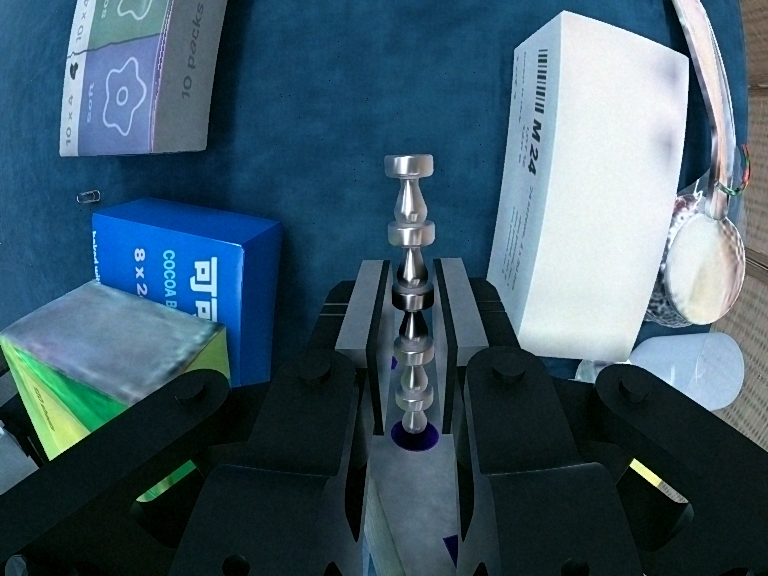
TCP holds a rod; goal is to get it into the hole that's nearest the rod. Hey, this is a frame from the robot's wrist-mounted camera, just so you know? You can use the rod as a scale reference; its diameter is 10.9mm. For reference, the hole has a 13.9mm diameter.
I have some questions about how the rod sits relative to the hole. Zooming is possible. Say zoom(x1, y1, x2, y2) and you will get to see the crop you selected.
zoom(310, 300, 510, 500)
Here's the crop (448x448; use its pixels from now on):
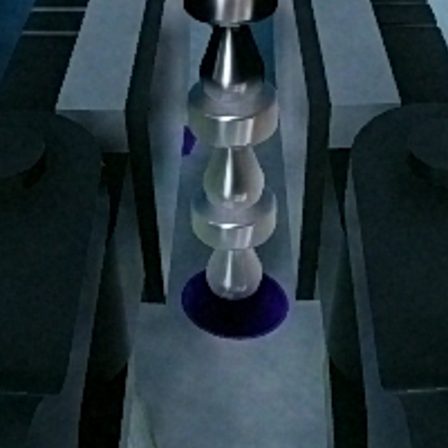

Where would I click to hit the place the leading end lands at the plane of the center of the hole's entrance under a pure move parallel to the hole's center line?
[232, 298]

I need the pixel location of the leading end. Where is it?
[234, 286]

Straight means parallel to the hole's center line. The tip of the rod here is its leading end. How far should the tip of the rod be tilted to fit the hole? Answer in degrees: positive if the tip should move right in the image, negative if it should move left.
-6.3°

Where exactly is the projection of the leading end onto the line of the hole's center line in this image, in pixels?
[237, 289]

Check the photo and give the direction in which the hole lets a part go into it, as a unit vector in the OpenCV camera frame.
[-0.06, 0.93, 0.37]

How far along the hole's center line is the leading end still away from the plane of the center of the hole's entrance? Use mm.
2 mm

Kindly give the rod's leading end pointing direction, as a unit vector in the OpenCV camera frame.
[0.05, 0.93, 0.36]

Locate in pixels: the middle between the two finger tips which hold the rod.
[230, 16]

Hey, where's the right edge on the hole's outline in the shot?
[284, 307]

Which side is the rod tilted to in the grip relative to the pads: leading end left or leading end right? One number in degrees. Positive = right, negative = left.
0.0

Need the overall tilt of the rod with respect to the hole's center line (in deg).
6.4 deg

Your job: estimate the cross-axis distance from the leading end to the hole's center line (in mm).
1 mm
